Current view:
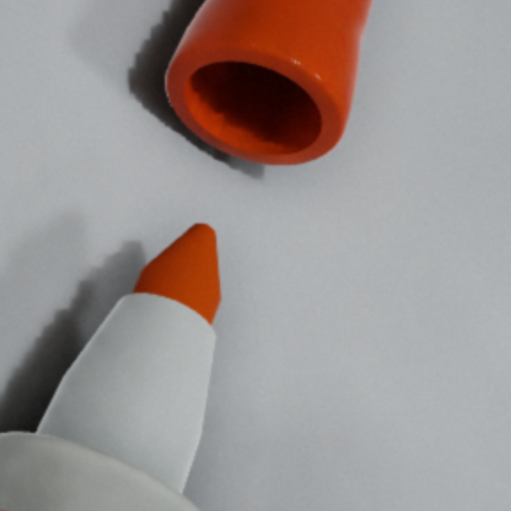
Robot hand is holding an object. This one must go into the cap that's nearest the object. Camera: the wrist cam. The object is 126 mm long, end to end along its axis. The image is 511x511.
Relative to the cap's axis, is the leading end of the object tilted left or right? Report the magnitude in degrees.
Right, 2°

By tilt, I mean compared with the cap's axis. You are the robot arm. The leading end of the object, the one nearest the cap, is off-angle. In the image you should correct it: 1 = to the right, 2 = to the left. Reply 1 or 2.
2

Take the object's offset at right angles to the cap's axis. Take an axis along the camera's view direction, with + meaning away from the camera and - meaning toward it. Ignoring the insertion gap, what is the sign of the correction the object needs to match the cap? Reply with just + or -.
+

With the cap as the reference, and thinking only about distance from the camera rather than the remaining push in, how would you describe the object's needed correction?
Further from the camera

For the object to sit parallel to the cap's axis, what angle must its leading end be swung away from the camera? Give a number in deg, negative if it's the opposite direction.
0

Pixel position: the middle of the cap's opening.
[252, 109]

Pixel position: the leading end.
[206, 224]

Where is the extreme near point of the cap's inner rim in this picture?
[268, 68]

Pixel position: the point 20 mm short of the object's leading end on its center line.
[105, 469]

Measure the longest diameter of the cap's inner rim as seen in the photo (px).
141 px

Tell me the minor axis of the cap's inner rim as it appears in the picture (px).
84 px

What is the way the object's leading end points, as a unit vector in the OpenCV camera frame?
[0.34, -0.80, 0.50]

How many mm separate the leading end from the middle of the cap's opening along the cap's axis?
12.2 mm

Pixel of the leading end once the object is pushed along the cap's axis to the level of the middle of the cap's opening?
[254, 97]

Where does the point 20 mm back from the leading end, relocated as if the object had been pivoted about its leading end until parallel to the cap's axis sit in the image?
[113, 472]

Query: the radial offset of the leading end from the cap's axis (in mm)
1.7 mm
